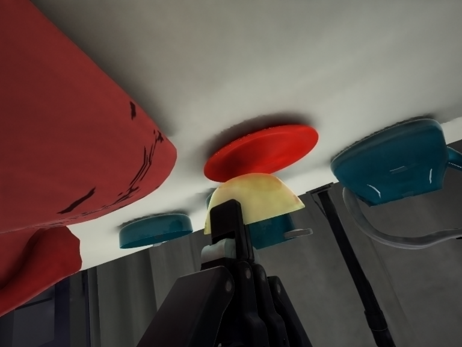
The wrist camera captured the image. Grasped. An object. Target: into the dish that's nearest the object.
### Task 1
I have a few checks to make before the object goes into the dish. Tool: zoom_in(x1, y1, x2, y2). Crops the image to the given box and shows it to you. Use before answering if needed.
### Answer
zoom_in(120, 60, 350, 290)
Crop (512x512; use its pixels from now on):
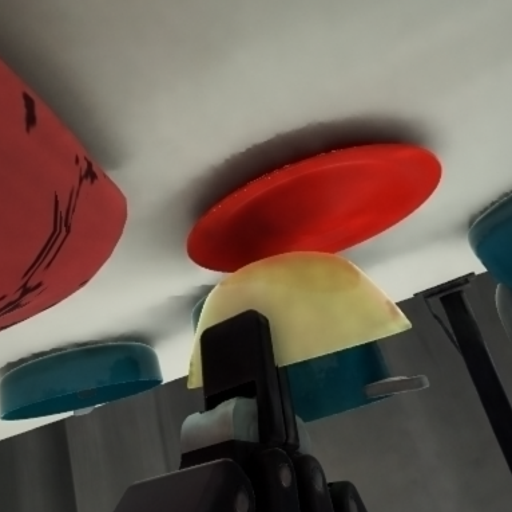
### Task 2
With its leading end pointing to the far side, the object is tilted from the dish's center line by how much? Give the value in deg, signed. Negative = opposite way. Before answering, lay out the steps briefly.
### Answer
If it were straight, the object would be seen about 73° from end-on
It's seen about 80° from end-on
Its rear end leans 80 - 73 = 7° to the far side, so its leading end points to the near side
=> -7
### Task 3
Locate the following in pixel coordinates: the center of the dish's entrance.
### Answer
(309,223)
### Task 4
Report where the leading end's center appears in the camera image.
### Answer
(271,264)
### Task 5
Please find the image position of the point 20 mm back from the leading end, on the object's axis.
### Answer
(285,315)
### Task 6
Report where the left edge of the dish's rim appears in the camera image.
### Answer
(205,257)
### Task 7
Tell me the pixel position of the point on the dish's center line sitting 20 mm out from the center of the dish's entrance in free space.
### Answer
(326,270)
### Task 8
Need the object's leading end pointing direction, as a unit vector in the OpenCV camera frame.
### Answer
[-0.26, -0.94, 0.22]
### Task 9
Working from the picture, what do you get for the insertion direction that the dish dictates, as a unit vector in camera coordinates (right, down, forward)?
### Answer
[-0.26, -0.91, 0.32]
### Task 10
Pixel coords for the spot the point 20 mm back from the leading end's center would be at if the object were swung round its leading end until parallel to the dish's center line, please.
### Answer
(286,314)
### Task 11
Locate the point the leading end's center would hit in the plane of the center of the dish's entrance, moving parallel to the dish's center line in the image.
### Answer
(262,237)
